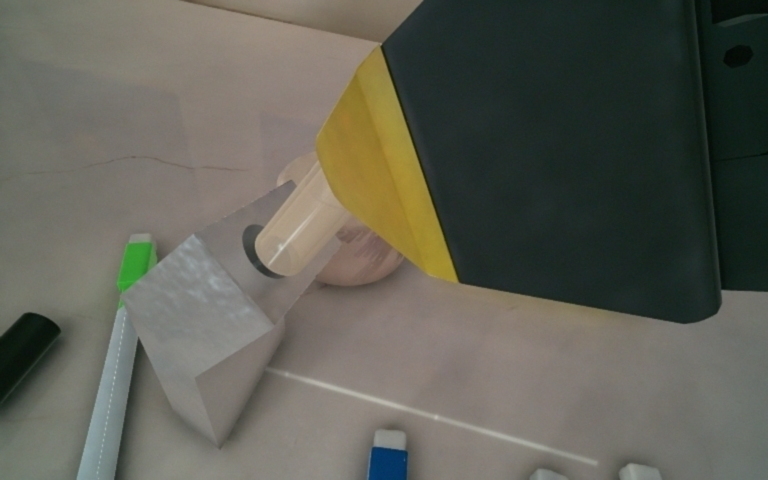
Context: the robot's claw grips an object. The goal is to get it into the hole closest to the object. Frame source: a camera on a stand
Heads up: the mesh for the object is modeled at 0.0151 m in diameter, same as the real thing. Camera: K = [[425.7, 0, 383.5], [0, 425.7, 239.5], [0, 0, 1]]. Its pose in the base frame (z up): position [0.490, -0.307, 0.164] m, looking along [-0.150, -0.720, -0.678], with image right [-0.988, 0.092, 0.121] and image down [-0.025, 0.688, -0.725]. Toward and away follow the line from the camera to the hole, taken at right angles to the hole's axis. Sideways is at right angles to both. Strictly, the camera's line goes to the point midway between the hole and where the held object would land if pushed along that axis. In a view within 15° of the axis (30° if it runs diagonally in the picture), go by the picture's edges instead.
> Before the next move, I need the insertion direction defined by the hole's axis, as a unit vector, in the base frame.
[0.70, 0.00, -0.72]
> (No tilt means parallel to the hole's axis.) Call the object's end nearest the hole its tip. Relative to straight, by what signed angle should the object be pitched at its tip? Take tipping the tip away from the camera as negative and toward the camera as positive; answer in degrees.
+7.0°
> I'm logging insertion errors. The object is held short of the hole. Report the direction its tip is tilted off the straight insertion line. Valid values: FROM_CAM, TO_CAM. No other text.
FROM_CAM
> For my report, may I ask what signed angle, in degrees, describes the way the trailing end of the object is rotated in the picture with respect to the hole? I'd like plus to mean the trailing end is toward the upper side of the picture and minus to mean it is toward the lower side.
+10.4°
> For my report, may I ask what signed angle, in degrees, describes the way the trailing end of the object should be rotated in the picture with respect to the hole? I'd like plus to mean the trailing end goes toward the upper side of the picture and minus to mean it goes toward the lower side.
-10.4°
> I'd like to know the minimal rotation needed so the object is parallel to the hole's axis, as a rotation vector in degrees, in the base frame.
[0, -13, 0]
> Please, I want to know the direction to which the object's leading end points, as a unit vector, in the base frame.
[0.53, -0.01, -0.85]
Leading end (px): [279, 253]
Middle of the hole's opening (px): [267, 251]
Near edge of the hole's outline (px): [251, 263]
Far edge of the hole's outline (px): [282, 241]
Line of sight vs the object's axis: 49.0 degrees
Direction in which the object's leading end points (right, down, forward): [-0.62, 0.60, 0.50]
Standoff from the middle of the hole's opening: 3 mm
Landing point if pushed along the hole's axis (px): [273, 258]
